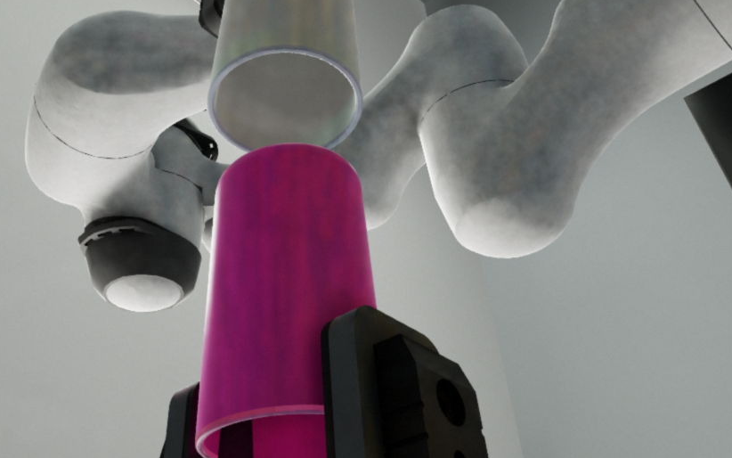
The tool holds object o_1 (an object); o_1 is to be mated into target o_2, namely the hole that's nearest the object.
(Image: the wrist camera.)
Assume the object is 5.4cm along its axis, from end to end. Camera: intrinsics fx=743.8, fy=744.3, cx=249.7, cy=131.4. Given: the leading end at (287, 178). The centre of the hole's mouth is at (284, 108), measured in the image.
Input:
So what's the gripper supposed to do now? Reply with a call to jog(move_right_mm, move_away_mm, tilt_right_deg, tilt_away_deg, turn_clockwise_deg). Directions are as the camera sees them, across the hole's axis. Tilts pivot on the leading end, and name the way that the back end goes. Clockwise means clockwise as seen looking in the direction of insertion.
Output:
jog(-0.5, 1.5, -3, -5, 0)
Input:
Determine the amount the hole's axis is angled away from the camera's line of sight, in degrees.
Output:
44°
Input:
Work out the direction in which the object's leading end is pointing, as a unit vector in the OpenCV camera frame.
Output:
[-0.03, -0.77, 0.63]
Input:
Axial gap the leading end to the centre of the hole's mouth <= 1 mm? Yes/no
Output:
No
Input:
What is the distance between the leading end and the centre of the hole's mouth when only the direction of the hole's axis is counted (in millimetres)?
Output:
22.5 mm
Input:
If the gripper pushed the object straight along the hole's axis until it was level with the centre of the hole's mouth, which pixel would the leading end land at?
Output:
(286, 103)
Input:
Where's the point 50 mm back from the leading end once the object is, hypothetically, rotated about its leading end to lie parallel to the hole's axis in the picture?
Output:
(290, 414)
